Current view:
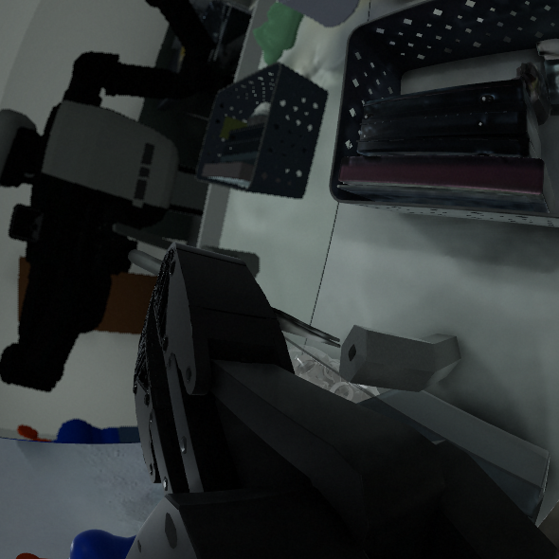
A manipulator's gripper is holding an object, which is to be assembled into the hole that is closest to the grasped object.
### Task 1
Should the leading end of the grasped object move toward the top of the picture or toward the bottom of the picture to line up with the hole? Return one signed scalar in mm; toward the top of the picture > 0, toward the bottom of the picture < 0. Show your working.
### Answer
Leading end at (339, 343), hole at (352, 352)
Gap along the axis ≈ 9.7 mm
Pushed straight in, it lands at (355, 346)
Its miss has a component of 6.5 px toward the top of the picture
Scale that way ≈ 1.8 px/mm
Offset = 6.5 / 1.8 = 3.6 mm
So: -3.6
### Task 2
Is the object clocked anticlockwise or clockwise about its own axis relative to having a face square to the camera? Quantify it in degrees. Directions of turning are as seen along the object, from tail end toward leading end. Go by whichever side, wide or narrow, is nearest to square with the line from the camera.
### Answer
Unclear from this view: probably between 57 degrees clockwise and 18 degrees clockwise. I'd look again from closer, or from another side.
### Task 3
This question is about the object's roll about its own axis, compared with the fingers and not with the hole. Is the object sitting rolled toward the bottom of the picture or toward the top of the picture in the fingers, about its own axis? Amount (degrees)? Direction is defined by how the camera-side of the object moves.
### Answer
Unclear from this view: somewhere between 2 degrees up and 36 degrees down. I'd look again from closer, or from another side.
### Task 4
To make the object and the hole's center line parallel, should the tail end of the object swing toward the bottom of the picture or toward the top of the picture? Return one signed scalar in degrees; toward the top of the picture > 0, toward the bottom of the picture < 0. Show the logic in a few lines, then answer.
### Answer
Leading end at (339, 343)
50 mm back along its center line: (253, 310)
If it were straight, that would be at (249, 321)
The difference has a component of 11.7 px toward the top of the picture
At about 1.96 px/mm, that's 11.7 / 1.96 = 6.0 mm
Its tail end leans asin(6.0 / 50) = 7° that way, so its leading end points toward the bottom of the picture
So: -7
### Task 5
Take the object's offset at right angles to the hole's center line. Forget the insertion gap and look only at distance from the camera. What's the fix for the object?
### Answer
Move it away from the camera.
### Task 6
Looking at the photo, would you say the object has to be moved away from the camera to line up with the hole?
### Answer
Yes
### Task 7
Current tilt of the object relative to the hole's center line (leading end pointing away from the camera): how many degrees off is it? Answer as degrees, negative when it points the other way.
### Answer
0
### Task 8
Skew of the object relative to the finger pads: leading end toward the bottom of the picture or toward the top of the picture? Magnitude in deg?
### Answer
Down, 1 degree
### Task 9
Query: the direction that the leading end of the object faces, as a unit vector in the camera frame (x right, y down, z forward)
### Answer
[0.91, 0.40, 0.05]
